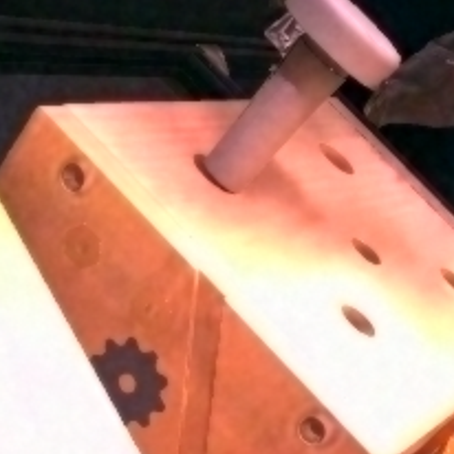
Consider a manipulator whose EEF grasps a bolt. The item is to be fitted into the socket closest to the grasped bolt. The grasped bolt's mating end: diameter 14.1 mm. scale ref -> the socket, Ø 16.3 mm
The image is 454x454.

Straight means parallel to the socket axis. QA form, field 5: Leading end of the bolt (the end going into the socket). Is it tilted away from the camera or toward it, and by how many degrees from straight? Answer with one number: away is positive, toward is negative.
-4.9°
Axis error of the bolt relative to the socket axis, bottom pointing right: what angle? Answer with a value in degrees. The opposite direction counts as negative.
-2.5
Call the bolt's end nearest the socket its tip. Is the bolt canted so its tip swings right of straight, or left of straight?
Left
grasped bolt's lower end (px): (221, 177)
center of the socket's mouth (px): (216, 173)
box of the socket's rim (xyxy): [193, 153, 239, 193]
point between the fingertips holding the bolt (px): (328, 44)
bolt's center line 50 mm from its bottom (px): (342, 34)
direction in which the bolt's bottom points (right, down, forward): [-0.63, 0.62, 0.47]
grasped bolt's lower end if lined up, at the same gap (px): (218, 170)
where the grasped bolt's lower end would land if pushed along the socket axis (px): (219, 180)
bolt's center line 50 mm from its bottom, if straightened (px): (334, 30)
